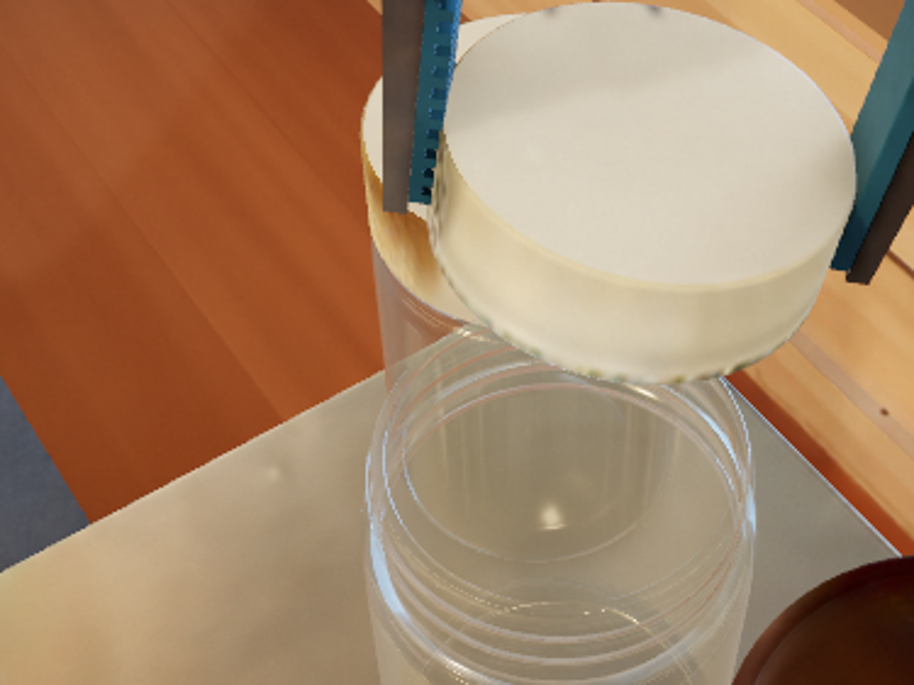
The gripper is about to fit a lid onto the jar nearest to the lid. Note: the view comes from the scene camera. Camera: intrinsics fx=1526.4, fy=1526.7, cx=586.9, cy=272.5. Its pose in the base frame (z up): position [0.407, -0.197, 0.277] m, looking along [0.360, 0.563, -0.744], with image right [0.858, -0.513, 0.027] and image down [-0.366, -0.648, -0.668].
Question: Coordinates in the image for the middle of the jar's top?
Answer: (561, 447)
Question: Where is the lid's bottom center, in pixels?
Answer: (626, 230)
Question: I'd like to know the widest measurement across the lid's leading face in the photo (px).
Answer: 400
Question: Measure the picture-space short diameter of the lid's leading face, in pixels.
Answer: 278
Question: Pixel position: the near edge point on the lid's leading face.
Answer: (622, 384)
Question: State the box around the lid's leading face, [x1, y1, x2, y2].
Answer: [426, 99, 820, 386]
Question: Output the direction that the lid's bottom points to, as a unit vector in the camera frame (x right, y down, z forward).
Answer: [-0.15, 0.68, 0.72]
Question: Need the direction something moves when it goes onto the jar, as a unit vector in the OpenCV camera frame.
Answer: [-0.03, 0.67, 0.74]
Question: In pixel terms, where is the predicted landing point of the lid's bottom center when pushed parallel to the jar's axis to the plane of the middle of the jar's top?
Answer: (622, 287)
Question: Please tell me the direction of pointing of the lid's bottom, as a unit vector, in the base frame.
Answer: [-0.12, 0.04, -0.99]
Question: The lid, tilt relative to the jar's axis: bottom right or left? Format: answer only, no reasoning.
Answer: Left
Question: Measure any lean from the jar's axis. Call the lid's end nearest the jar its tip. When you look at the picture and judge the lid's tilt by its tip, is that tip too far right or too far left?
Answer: The tip is too far left.
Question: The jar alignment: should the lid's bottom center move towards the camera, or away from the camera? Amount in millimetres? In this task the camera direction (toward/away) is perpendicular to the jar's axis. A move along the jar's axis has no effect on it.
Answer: 32 mm towards
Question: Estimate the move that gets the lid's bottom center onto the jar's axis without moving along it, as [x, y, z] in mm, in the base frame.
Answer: [-24.1, -22.0, 0.0]
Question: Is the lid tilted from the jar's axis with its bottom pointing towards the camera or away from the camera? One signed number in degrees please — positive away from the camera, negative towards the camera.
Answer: -1.7
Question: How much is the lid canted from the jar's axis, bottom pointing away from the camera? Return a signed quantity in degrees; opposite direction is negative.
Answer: -1.7
